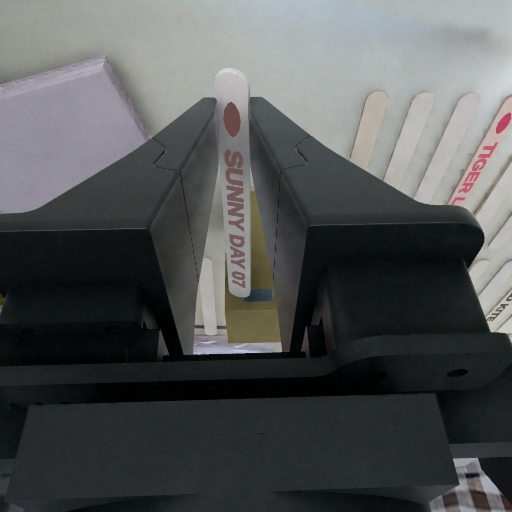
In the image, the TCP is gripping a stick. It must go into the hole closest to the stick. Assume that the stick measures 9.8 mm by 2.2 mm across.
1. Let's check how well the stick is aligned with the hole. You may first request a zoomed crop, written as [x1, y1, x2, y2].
[190, 240, 290, 340]
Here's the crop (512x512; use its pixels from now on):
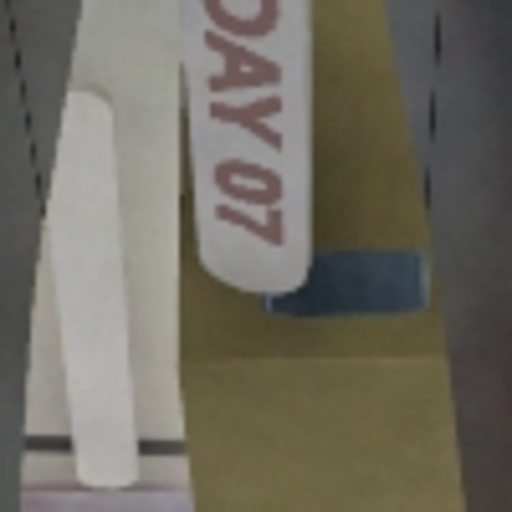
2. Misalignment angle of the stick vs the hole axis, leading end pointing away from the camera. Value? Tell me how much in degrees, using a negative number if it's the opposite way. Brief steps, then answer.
Leading end at (255, 283)
30 mm back along its center line: (248, 86)
If it were straight, that would be at (244, 90)
The difference has a component of 4.2 px farther from the camera
At about 10.27 px/mm, that's 4.2 / 10.27 = 0.4 mm
Its back end leans asin(0.4 / 30) = 1° that way, so its leading end points closer to the camera
Answer: -1
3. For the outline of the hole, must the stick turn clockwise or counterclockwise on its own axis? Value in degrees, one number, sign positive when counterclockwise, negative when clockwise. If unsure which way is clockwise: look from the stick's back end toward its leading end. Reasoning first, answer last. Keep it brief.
Across its leading end, its midline runs from (216, 275) to (295, 291)
Matched to the hole, that would run from (215, 284) to (296, 282)
So it's rolled about 14° clockwise
Answer: +14
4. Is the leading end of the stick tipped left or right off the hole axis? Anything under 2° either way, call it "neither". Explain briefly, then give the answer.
Leading end at (255, 283)
30 mm back along its center line: (248, 86)
If it were straight, that would be at (244, 90)
The difference has a component of 3.4 px right
At about 12.6 px/mm, that's 3.4 / 12.6 = 0.3 mm
Its back end leans asin(0.3 / 30) = 1° that way, so its leading end points left
Answer: neither
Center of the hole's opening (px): (344, 283)
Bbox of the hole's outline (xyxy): [266, 251, 424, 316]
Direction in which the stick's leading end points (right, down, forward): [-0.01, 0.59, 0.81]
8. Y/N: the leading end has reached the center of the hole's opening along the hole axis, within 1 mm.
Yes
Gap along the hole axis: 0.4 mm
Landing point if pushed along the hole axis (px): (256, 285)
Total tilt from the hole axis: 1°
